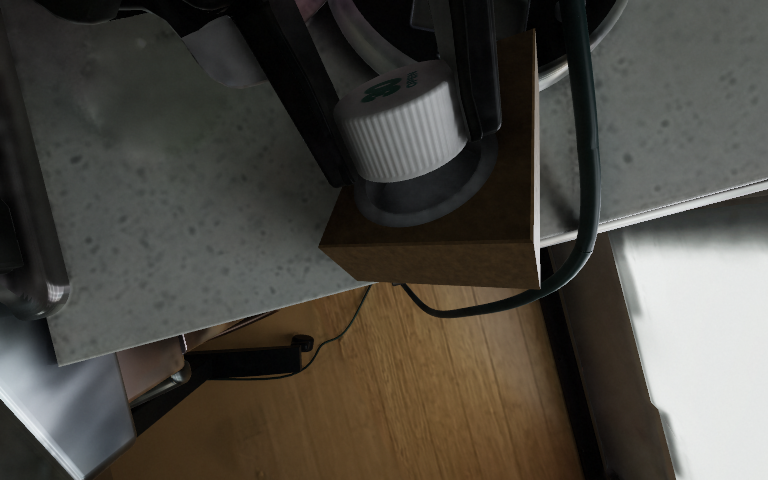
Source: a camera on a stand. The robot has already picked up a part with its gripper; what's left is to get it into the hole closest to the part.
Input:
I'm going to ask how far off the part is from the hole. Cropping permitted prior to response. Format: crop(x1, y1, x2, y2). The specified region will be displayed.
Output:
crop(290, 20, 540, 270)
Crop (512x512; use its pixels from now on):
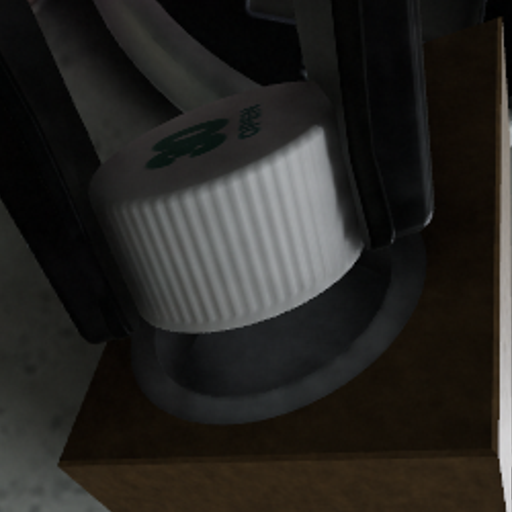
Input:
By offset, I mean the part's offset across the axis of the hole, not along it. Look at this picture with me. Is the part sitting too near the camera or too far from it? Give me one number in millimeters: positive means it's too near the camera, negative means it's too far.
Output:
-2.0 mm
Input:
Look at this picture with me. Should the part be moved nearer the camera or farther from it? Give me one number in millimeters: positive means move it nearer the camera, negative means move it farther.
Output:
+2.0 mm
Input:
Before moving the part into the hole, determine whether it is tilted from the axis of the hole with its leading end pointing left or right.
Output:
left
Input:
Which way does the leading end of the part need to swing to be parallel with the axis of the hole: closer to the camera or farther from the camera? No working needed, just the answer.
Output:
farther
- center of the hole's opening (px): [263, 296]
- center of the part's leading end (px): [245, 263]
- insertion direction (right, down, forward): [0.44, 0.53, 0.73]
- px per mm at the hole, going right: 7.8
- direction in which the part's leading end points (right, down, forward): [0.33, 0.70, 0.63]
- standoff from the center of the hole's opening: 4.6 mm
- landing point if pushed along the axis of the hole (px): [258, 289]
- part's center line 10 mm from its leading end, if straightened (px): [213, 198]
